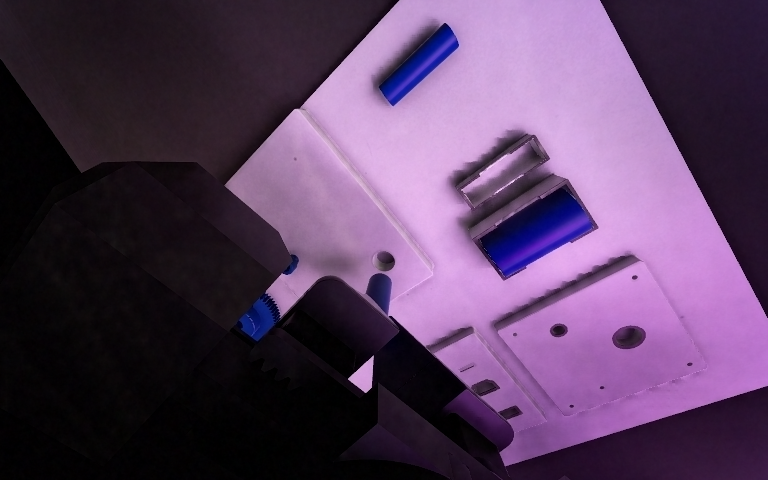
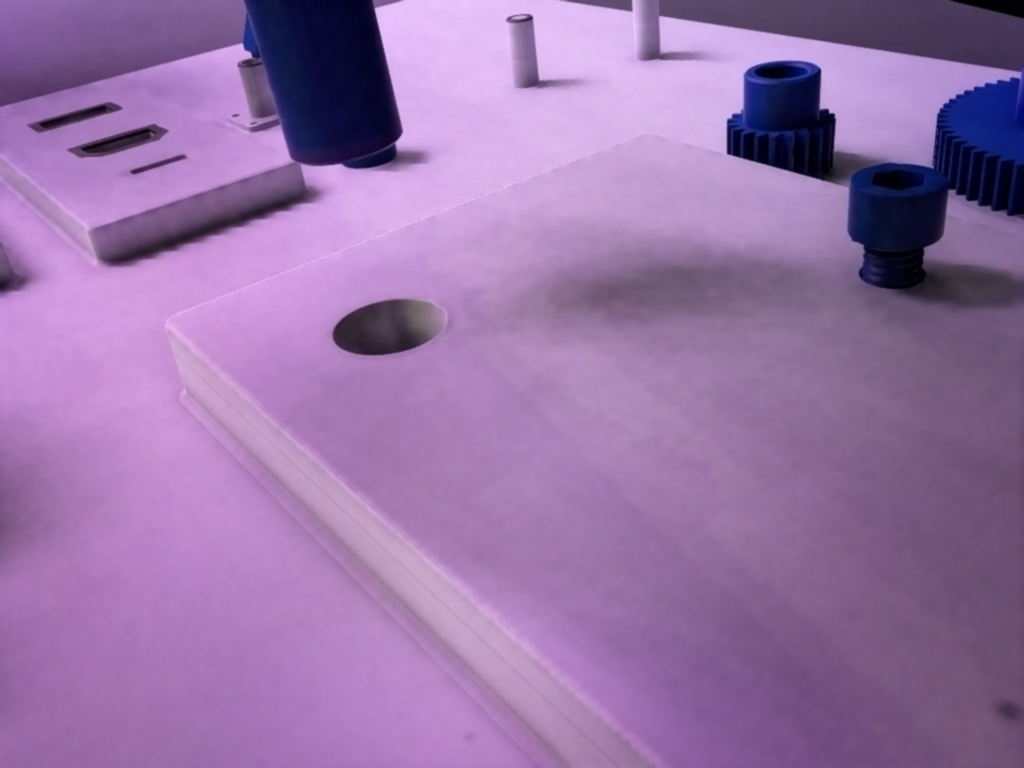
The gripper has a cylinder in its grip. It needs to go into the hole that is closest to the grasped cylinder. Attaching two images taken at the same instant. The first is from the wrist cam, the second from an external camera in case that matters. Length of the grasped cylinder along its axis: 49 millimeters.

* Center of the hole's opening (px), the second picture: (390, 325)
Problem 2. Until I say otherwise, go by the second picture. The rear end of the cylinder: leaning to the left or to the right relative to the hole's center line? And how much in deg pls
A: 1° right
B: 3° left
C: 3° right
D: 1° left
B
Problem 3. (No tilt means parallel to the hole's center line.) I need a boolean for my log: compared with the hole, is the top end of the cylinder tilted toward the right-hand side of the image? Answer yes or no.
no
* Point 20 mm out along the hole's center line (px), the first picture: (379, 274)
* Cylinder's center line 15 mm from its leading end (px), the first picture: (377, 295)
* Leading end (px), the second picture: (347, 145)
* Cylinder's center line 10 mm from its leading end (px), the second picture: (328, 72)
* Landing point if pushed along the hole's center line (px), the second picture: (381, 314)
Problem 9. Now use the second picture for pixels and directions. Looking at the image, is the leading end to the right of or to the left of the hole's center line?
Left
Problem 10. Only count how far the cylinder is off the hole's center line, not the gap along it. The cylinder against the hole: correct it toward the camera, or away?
toward the camera
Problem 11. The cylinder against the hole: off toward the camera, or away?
away
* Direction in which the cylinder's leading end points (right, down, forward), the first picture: [0.09, -0.37, 0.92]
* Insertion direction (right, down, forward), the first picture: [0.15, -0.36, 0.92]
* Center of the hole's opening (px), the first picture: (383, 261)
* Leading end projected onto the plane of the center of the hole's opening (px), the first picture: (386, 265)
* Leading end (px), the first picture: (380, 283)
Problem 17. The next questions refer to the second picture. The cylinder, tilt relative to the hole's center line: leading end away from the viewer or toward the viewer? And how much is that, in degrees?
1° toward
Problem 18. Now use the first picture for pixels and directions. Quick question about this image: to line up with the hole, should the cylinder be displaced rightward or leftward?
It should be displaced leftward.
